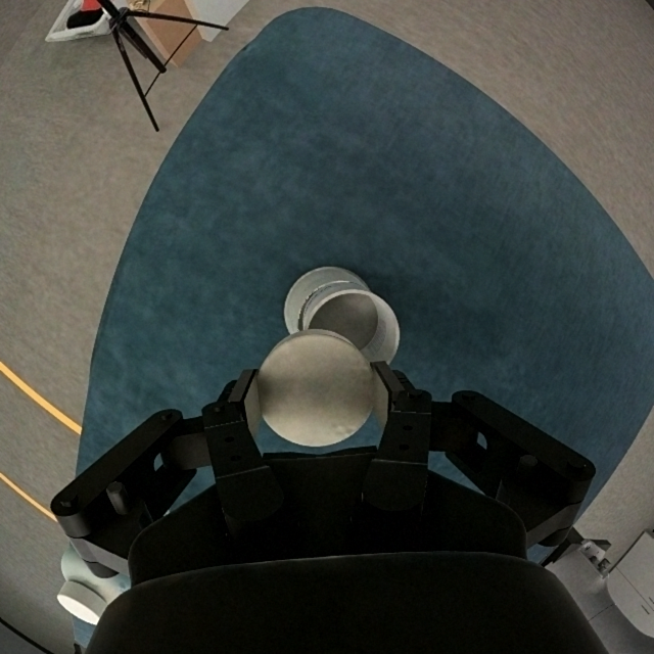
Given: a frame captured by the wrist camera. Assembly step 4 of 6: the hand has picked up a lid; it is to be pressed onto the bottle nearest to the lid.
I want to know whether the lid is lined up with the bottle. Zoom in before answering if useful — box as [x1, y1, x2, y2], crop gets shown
[170, 260, 410, 500]
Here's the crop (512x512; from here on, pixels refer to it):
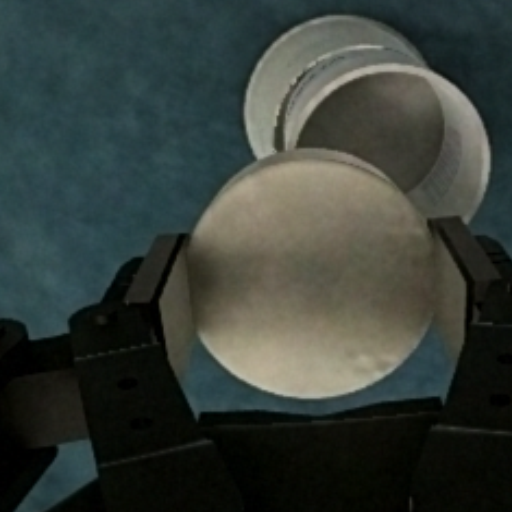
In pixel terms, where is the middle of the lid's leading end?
(310, 259)
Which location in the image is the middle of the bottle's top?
(389, 167)
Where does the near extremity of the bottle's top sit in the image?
(362, 66)
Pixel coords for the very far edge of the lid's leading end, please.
(340, 356)
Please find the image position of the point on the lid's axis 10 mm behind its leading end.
(311, 273)
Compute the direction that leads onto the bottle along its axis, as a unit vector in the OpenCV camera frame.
[-0.07, -0.21, 0.97]
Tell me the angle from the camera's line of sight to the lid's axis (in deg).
18
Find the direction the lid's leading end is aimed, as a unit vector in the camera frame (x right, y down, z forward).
[-0.05, -0.15, 0.99]
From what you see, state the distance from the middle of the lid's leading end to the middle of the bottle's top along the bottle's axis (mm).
2.7
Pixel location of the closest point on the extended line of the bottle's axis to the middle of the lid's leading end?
(391, 170)
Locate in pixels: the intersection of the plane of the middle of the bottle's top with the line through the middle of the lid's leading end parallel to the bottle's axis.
(309, 254)
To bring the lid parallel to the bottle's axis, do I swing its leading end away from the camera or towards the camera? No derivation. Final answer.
towards
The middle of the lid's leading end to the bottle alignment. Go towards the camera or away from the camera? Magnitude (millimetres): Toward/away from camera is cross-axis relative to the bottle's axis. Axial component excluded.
15.4 mm towards
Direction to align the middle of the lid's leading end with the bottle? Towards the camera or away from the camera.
towards
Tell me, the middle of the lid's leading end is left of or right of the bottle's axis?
left
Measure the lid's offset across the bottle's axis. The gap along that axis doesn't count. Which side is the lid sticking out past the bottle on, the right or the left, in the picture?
left
